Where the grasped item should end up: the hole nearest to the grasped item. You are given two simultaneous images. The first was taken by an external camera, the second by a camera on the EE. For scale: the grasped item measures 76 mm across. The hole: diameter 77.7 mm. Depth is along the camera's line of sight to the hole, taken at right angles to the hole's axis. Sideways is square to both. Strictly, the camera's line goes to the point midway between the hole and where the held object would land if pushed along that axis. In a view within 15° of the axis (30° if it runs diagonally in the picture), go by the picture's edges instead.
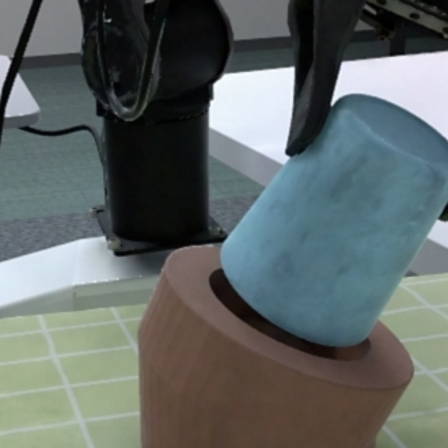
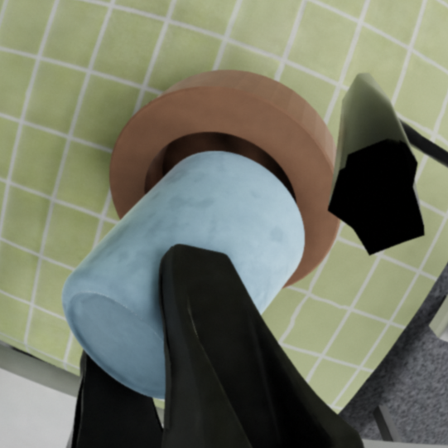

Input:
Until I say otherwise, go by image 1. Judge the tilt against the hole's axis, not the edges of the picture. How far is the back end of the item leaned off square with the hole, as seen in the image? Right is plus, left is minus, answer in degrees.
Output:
6.6°
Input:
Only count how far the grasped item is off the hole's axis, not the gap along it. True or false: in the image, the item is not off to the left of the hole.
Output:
False
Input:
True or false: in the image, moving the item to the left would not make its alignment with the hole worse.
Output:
False
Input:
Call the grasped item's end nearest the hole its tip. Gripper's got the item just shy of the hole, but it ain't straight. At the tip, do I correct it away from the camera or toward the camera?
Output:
Toward
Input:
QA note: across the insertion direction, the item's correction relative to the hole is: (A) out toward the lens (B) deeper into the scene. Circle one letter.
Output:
A
